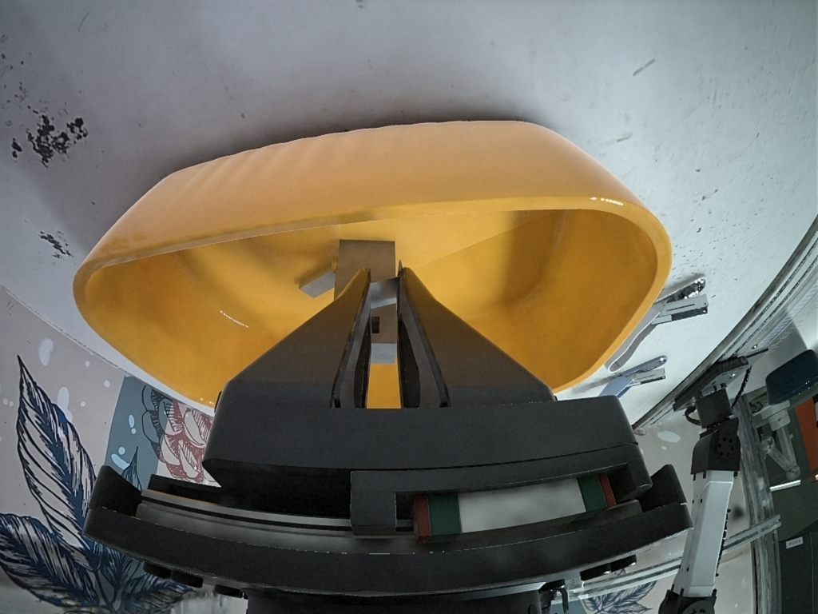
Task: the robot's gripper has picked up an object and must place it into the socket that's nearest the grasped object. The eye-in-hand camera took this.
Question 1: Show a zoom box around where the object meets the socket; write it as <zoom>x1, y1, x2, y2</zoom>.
<zoom>320, 210, 480, 370</zoom>
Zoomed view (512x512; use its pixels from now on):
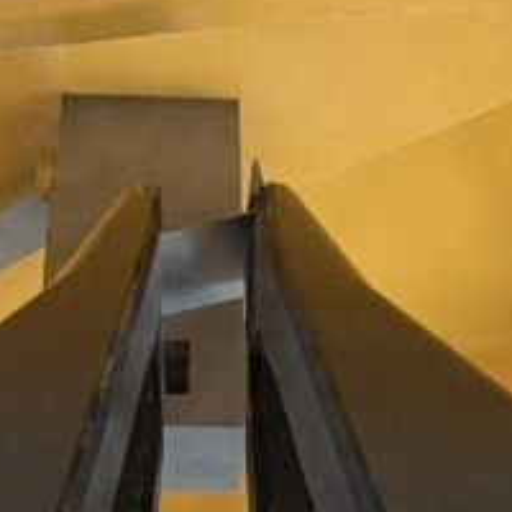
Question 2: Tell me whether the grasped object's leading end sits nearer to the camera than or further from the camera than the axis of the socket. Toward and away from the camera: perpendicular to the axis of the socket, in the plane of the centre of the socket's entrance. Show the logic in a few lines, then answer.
Leading end at (200, 282), socket at (133, 365)
Gap along the axis ≈ 13.9 mm
Pushed straight in, it lands at (194, 342)
Its miss has a component of 26.7 px further from the camera
Scale that way ≈ 6.4 px/mm
Offset = 26.7 / 6.4 = 4.2 mm
Final answer: further
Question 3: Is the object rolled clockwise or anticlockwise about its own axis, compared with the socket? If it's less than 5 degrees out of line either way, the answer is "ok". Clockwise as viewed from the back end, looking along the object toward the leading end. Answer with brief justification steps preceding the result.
Across its leading end, its midline runs from (150, 294) to (249, 271)
Matched to the socket, that would run from (149, 282) to (251, 283)
So it's rolled about 15° anticlockwise
Final answer: anticlockwise
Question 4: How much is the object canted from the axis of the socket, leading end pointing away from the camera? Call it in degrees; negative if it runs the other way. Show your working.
Leading end at (200, 282)
20 mm back along its center line: (204, 219)
If it were straight, that would be at (210, 179)
The difference has a component of 37.0 px nearer to the camera
At about 7.07 px/mm, that's 37.0 / 7.07 = 5.2 mm
Its back end leans asin(5.2 / 20) = 15° that way, so its leading end points further from the camera
Final answer: 15
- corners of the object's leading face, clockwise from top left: (145, 272), (243, 249), (256, 293), (156, 317)
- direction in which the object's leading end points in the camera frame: [-0.09, 0.32, 0.94]
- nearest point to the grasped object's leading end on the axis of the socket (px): (134, 307)
